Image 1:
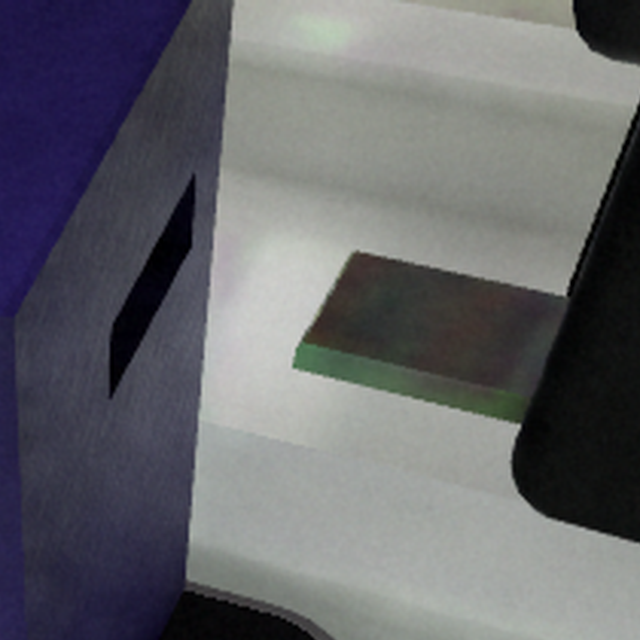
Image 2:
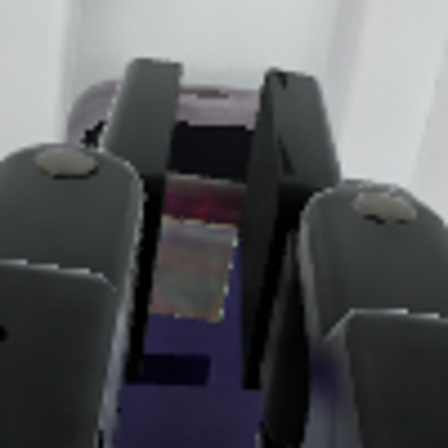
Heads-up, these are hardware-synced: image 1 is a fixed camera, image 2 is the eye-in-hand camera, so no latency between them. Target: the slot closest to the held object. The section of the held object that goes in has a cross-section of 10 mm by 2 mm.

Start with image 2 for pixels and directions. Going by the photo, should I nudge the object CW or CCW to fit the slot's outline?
Nudge it 7.5° CCW.

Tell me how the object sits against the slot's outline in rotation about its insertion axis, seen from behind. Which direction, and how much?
Clockwise, 7.5 degrees

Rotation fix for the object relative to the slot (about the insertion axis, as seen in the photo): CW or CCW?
CCW

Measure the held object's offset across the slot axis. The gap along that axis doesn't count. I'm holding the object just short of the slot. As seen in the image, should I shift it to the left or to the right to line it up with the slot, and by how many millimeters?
To the left, 1.8 mm

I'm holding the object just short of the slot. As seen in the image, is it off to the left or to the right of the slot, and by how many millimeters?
To the right, 1.8 mm

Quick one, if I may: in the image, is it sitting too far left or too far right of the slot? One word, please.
right

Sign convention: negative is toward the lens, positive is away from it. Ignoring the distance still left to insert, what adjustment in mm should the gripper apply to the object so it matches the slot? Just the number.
2.5
